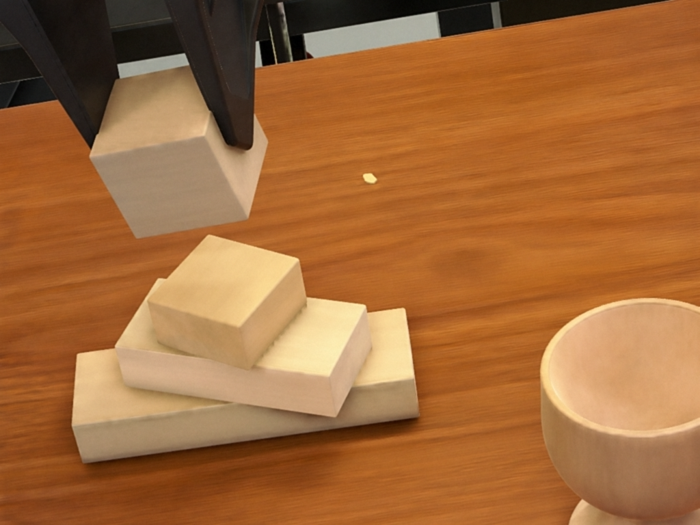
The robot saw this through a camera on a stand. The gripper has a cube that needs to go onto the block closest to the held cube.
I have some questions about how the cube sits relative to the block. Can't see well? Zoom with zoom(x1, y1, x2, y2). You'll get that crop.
zoom(10, 60, 420, 470)
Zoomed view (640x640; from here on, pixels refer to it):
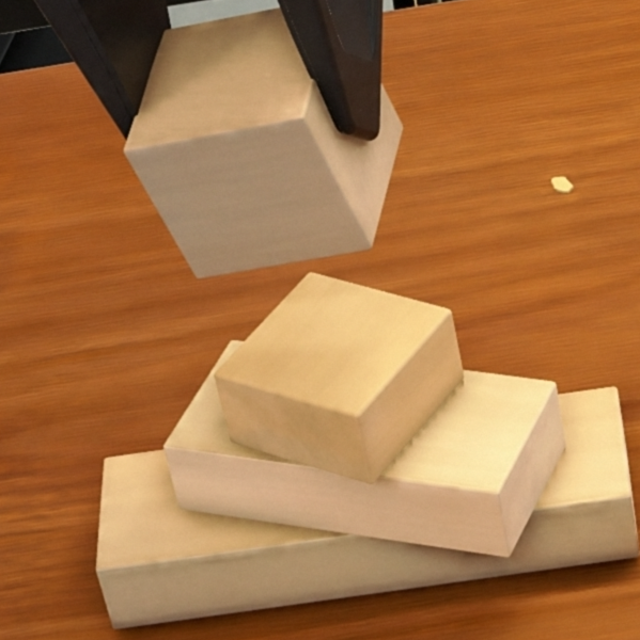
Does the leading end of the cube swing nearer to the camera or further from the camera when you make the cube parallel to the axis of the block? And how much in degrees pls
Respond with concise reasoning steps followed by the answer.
If it were straight, the cube would be seen about 55° from end-on
It's seen about 54° from end-on
Its rear end leans 55 - 54 = 1° nearer to the camera, so its leading end points further from the camera
Final answer: nearer, 1°
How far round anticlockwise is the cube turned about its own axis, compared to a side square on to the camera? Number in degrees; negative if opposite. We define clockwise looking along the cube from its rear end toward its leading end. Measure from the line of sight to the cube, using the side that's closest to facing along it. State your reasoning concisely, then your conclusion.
Across its leading end, its midline runs from (215, 218) to (389, 188)
Square to the camera, that would run from (216, 248) to (386, 158)
So it's rolled about 29° clockwise
Final answer: -29
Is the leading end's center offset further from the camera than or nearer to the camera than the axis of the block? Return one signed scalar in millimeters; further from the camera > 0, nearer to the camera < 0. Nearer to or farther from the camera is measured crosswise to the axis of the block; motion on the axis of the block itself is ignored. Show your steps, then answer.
Leading end at (301, 203), block at (332, 340)
Gap along the axis ≈ 28.5 mm
Pushed straight on, it lands at (332, 343)
Its miss has a component of 2.4 px nearer to the camera
Scale that way ≈ 3.77 px/mm
Offset = 2.4 / 3.77 = 0.6 mm
Final answer: -0.6
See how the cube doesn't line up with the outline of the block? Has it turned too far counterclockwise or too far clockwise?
counterclockwise
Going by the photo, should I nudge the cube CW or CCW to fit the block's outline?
Nudge it 21° CW.
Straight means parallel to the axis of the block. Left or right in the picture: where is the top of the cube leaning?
Left
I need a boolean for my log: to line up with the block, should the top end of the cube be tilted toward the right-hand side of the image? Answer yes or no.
yes
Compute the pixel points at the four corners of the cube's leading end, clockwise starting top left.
(233, 157), (404, 127), (373, 251), (196, 281)
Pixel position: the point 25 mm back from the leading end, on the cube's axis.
(238, 86)
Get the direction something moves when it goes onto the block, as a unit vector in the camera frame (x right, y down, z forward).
[0.13, 0.78, 0.62]
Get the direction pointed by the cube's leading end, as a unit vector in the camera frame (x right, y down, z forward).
[0.34, 0.69, 0.63]
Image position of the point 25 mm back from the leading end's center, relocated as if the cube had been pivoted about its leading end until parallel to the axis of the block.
(272, 73)
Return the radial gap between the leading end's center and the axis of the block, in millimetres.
0.6 mm
